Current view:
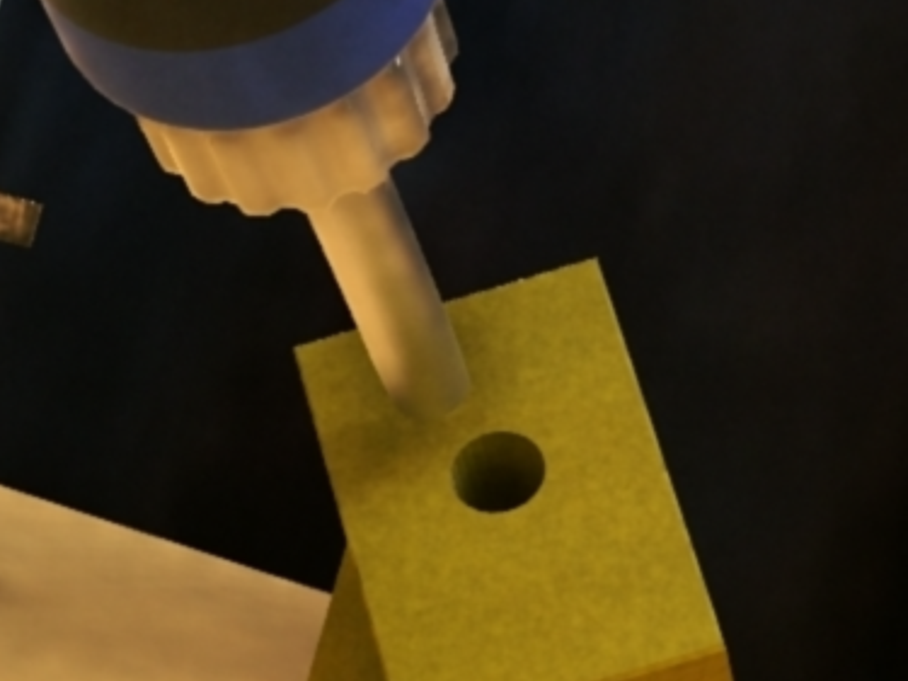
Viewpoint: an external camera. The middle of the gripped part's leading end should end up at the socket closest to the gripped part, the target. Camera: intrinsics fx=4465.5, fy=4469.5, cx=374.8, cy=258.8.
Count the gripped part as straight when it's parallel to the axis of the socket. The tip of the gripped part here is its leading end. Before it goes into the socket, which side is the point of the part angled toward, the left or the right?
It's angled toward the right.
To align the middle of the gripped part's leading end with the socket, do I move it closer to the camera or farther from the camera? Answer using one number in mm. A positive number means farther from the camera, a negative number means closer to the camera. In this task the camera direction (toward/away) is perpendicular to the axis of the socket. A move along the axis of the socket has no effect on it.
-7
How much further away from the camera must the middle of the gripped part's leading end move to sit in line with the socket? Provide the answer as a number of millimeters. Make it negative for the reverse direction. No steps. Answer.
-7
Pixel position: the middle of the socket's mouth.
(497, 471)
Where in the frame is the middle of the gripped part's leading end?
(429, 386)
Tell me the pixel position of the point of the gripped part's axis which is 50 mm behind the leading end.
(310, 101)
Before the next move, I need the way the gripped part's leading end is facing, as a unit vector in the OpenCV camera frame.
[0.22, 0.52, 0.83]
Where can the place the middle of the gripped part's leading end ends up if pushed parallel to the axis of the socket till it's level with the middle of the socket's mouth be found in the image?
(440, 422)
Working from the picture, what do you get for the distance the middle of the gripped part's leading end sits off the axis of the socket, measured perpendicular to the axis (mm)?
8 mm
